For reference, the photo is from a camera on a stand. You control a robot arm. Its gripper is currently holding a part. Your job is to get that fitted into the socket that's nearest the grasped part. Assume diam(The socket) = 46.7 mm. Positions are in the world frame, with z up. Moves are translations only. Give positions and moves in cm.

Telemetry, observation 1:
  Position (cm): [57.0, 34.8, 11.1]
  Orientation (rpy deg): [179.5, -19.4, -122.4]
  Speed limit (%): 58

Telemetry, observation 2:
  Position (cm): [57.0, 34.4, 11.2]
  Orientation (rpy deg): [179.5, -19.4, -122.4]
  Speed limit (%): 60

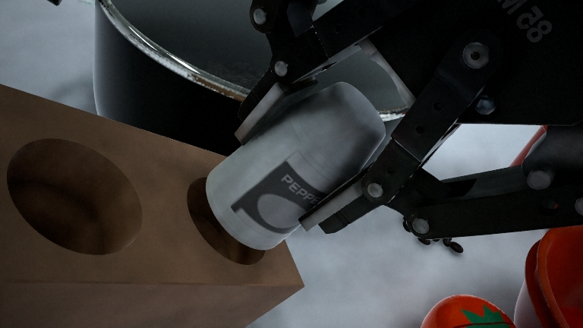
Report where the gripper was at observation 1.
[57.0, 34.8, 11.1]
